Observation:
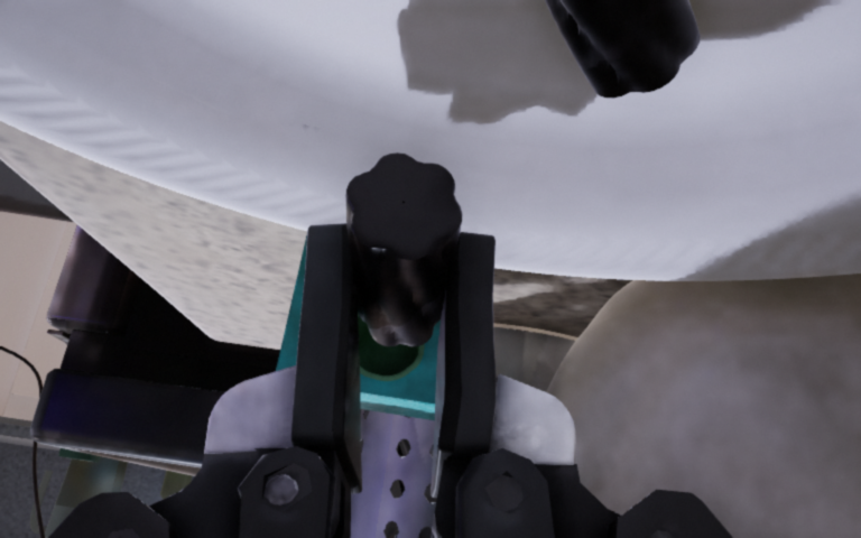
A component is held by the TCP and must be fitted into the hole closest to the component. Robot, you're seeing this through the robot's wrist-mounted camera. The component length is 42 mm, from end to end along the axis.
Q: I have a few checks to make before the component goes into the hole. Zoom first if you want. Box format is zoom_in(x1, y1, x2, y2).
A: zoom_in(250, 140, 550, 440)
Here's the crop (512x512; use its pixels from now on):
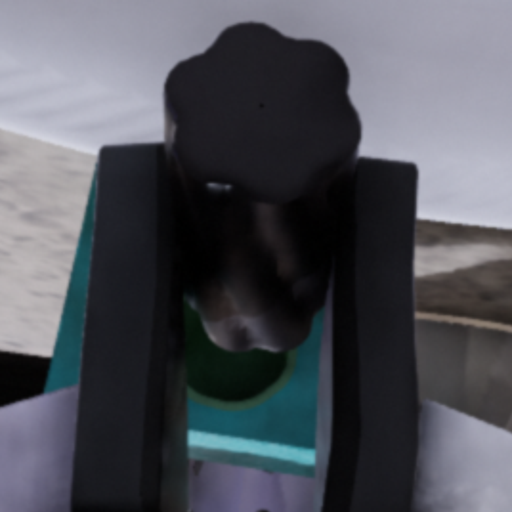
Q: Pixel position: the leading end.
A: (256, 290)
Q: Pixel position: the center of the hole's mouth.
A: (229, 341)
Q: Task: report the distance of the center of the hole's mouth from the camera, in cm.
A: 17.2 cm
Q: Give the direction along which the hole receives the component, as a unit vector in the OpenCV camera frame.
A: [-0.02, 0.34, 0.94]
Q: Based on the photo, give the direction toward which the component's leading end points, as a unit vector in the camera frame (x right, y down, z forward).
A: [-0.03, 0.40, 0.92]
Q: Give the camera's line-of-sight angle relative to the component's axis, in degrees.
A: 20 degrees
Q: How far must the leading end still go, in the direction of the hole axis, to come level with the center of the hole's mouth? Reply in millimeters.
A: Hard to tell from nearly end-on: about 33 to 52 mm. A look from the side would settle it.
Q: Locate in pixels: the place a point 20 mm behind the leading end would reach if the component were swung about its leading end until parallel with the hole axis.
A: (251, 229)
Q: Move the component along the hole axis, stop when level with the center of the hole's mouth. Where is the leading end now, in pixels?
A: (261, 367)
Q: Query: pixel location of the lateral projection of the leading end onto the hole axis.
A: (215, 257)
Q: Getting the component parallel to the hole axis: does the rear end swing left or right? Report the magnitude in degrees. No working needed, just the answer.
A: 0 degrees
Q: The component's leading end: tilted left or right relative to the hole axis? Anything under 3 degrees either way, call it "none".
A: none
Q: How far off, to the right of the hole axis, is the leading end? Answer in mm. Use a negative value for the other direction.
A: 4.5
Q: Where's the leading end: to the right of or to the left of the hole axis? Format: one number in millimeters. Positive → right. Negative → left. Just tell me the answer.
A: 4.5
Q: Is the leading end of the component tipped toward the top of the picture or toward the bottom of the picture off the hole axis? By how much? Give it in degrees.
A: down, 4 degrees
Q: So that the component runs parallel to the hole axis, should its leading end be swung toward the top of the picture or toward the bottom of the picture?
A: up
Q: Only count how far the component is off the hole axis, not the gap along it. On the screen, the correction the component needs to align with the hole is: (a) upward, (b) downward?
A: (a) upward
